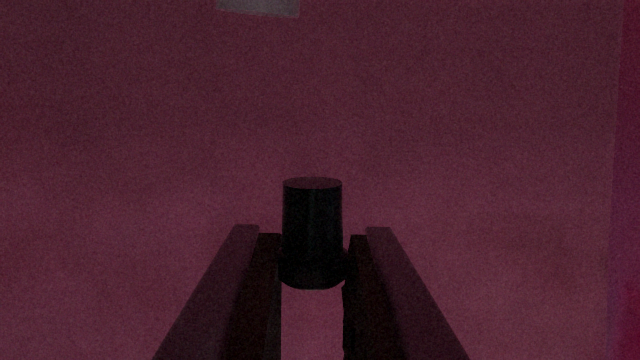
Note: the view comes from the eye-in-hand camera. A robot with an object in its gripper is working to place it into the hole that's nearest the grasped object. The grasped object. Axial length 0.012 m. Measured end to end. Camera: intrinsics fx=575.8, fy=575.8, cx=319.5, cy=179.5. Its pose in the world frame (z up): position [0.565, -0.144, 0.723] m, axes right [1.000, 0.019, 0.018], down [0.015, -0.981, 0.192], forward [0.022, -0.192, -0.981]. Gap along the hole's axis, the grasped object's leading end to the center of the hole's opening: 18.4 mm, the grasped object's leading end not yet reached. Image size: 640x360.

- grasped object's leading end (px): (312, 182)
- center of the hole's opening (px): (257, 13)
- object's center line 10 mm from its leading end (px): (312, 264)
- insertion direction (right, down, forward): [0.10, -0.97, -0.22]
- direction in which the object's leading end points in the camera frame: [0.00, -0.98, -0.20]
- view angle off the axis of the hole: 87.3 deg
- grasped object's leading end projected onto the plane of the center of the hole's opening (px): (328, 19)
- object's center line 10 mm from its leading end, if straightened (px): (304, 263)
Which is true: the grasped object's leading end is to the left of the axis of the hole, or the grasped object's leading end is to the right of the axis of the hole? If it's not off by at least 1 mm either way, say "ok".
right
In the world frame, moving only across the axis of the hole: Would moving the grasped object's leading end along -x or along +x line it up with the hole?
-x
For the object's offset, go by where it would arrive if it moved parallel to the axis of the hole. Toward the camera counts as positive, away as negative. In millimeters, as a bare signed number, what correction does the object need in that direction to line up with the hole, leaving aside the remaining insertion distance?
-4
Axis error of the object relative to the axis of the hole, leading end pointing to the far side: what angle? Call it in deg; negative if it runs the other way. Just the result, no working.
1.4
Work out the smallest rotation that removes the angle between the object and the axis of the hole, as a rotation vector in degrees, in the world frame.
[1, 0, -5]
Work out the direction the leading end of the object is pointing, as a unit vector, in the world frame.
[-0.01, 1.00, 0.01]
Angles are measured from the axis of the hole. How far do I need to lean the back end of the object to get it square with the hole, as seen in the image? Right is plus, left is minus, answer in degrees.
-5.3°
